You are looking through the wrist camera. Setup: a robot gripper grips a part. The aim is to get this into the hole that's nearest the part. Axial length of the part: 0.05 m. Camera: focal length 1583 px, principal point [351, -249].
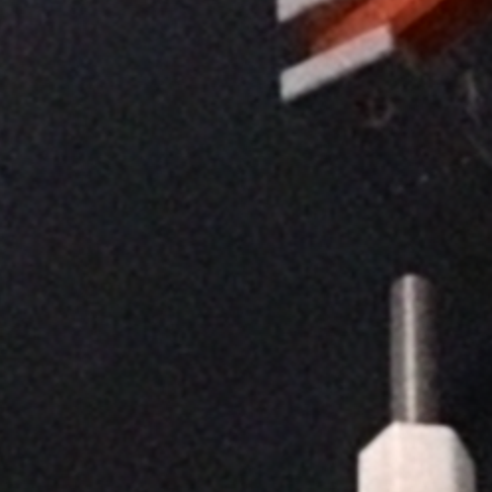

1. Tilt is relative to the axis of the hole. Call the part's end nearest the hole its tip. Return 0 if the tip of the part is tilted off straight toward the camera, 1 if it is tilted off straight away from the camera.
1
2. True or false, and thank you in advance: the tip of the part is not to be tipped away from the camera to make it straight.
True
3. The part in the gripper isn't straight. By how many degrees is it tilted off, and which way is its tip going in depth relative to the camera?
11°, tip away from the camera
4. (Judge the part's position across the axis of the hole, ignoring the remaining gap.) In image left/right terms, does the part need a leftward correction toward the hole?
Yes
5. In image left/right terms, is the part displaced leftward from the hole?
No
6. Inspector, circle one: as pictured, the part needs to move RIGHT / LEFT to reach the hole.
Left
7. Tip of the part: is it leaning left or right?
Right.
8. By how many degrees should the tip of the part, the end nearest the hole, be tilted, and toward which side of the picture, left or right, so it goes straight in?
4° to the left
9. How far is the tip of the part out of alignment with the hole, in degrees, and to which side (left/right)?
4 degrees, right
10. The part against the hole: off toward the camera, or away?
away
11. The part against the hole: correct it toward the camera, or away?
toward the camera
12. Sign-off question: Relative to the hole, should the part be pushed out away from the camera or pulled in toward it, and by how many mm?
In toward the camera, 2 mm
